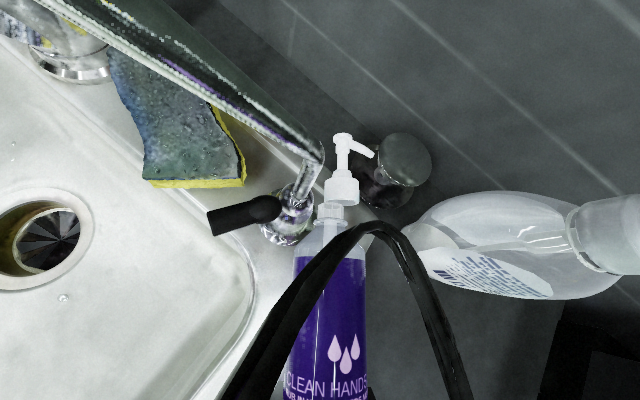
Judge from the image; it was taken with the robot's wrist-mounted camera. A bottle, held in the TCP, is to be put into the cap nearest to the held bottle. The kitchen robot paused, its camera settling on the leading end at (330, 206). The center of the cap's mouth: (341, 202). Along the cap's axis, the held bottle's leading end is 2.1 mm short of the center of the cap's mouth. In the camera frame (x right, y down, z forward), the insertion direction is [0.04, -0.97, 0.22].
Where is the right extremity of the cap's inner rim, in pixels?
(355, 202)

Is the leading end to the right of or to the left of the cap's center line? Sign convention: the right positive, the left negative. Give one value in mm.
-7

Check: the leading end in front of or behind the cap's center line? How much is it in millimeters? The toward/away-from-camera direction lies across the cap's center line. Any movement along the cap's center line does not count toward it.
Can't tell exactly from this view: somewhere between 2 mm in front and 12 mm behind. A closer look or another angle would help.

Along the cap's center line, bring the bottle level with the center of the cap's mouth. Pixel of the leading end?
(330, 203)

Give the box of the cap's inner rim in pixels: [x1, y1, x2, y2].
[327, 199, 355, 205]

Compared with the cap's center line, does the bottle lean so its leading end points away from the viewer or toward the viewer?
away

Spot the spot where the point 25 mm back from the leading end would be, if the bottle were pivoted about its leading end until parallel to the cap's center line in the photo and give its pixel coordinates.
(329, 241)

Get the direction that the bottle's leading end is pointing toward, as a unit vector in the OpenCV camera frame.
[0.05, -0.95, 0.32]
